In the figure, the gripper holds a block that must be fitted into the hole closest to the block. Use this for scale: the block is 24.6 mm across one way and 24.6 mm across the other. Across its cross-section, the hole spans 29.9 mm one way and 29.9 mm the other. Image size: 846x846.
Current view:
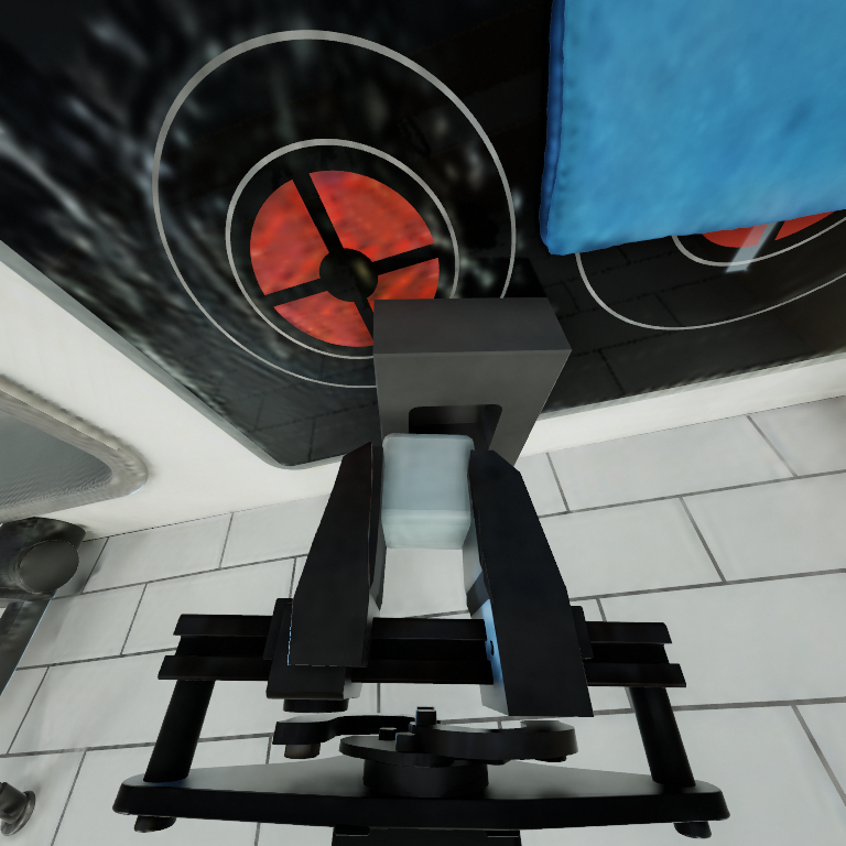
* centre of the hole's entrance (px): (452, 433)
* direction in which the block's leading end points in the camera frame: [0.01, -0.81, 0.58]
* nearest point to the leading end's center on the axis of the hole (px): (457, 468)
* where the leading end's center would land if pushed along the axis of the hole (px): (423, 417)
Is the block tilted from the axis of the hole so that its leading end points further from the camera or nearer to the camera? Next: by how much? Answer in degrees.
0.0°
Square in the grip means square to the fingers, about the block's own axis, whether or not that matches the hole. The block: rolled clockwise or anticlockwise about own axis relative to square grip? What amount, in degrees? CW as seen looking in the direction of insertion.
0.2° clockwise
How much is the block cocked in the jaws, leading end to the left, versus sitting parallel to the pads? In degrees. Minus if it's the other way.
0.2
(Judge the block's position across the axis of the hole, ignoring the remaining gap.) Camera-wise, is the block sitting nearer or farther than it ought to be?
nearer
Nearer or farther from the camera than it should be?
nearer
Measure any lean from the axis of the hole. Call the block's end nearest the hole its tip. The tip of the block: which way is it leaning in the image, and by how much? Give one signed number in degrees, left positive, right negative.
-4.7°
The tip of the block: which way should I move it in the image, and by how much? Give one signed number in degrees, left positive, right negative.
4.7°
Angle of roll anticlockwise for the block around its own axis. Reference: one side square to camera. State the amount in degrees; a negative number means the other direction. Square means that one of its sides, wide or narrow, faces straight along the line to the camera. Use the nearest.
-2.2
